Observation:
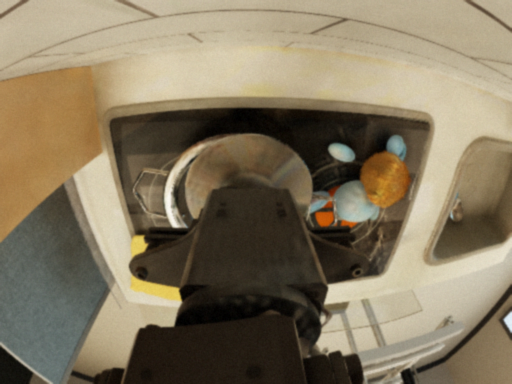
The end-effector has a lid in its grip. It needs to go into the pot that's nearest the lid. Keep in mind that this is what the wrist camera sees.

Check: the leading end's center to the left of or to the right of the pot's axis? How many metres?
Right, 0.0080 m
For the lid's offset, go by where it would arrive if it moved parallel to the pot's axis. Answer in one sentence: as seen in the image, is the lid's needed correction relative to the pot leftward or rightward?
Its needed correction is leftward.
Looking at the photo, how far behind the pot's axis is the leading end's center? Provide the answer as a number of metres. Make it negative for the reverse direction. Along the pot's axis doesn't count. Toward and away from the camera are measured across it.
-0.0118
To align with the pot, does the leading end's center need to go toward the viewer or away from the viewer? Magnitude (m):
Away, 0.0118 m
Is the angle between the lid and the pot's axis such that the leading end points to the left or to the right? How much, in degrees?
0°
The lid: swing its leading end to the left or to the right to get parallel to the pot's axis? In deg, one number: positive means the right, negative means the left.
0
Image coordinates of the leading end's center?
(248,196)
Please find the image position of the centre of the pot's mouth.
(236,208)
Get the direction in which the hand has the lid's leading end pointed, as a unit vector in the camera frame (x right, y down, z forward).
[-0.03, -0.49, 0.87]
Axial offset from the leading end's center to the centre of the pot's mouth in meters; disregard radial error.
0.0034 m
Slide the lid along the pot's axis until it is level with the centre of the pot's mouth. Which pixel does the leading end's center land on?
(248,193)
